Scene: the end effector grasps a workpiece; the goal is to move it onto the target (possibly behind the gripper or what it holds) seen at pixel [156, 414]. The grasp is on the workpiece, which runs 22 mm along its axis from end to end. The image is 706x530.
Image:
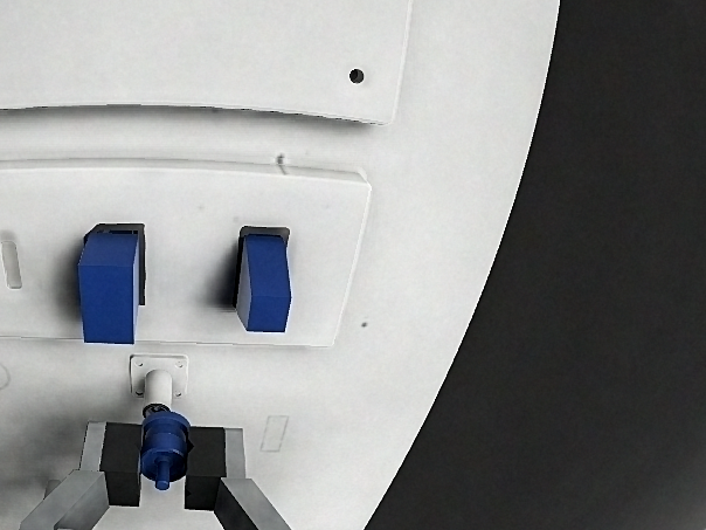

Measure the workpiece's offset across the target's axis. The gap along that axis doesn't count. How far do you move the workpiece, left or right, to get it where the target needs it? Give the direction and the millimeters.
2.9 mm left
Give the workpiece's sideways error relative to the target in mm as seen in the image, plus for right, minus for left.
+2.9 mm
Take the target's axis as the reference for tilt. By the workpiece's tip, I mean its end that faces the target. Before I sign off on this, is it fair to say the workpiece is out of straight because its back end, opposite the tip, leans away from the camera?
No
